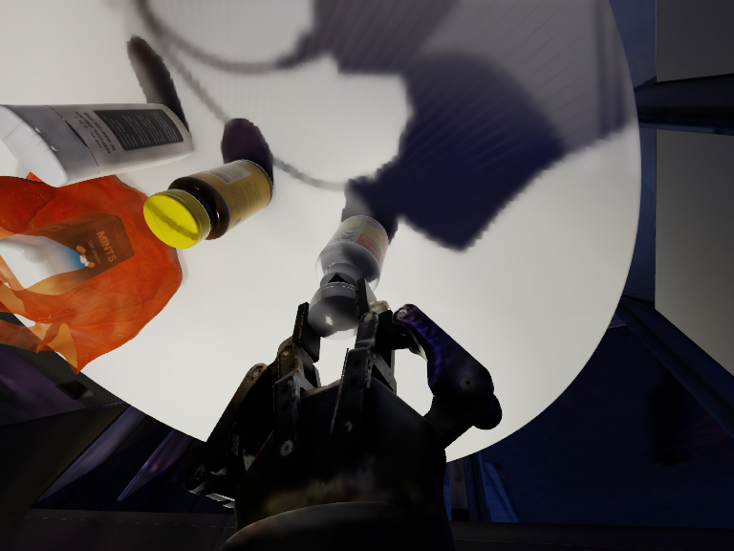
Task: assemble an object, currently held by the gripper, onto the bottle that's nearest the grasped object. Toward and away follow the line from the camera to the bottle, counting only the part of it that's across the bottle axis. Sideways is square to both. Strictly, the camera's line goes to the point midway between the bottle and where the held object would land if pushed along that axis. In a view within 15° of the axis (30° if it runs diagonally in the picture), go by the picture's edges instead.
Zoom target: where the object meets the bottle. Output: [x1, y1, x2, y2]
[300, 240, 400, 340]
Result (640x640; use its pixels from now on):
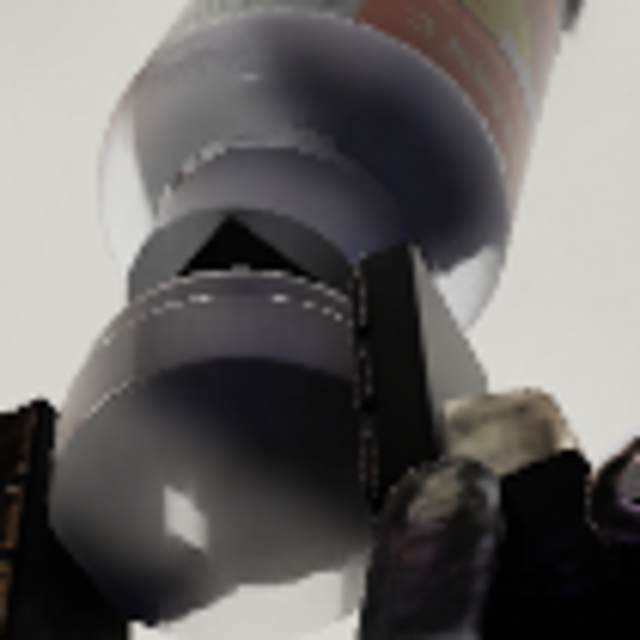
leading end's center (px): (241, 406)
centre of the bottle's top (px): (251, 320)
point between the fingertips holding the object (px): (237, 388)
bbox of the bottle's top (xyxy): [124, 205, 381, 426]
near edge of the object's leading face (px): (296, 277)
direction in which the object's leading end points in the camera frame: [-0.08, -0.54, 0.83]
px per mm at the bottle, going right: 8.3
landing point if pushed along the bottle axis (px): (284, 306)

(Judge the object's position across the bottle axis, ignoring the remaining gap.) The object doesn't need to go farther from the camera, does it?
Yes, it does.

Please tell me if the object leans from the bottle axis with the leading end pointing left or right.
left

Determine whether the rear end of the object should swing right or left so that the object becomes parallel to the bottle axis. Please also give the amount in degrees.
14 degrees left
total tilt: 15 degrees
